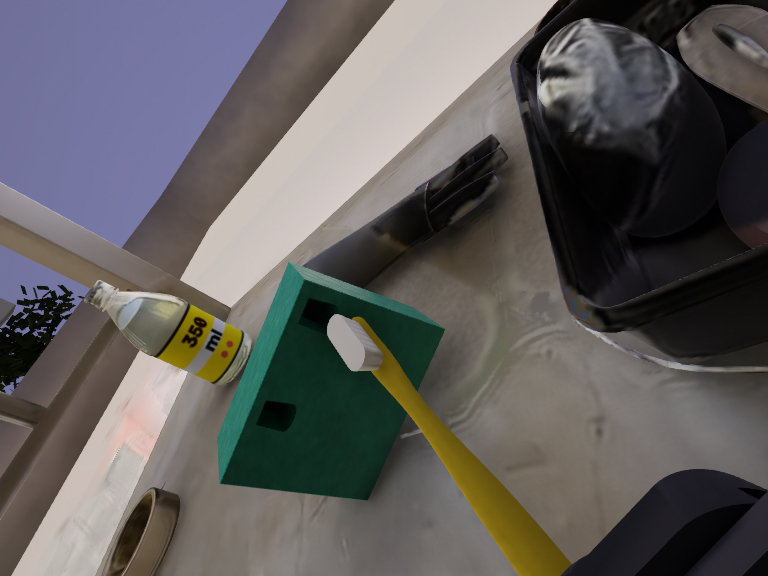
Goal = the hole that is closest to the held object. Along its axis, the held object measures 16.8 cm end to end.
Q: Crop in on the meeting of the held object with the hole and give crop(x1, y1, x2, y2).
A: crop(250, 230, 400, 380)
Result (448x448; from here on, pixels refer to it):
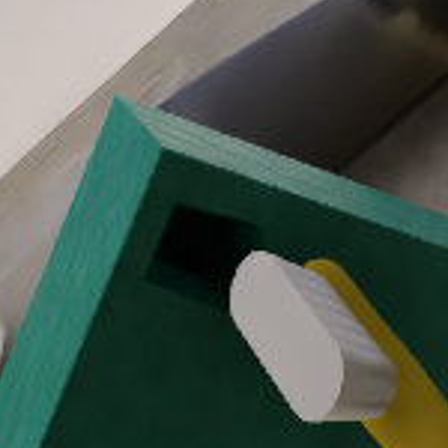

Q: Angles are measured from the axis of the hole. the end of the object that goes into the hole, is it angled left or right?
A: left

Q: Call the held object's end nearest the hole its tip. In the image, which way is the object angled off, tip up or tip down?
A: Tip up

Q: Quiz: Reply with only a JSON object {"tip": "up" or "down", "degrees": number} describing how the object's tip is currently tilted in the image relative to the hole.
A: {"tip": "up", "degrees": 16.2}

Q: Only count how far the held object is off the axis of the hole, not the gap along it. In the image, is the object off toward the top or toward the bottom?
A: Top
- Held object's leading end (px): [275, 274]
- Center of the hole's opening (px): [208, 257]
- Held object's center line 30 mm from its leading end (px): [376, 409]
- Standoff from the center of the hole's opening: 17.4 mm
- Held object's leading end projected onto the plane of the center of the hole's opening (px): [242, 236]
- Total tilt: 18.1°
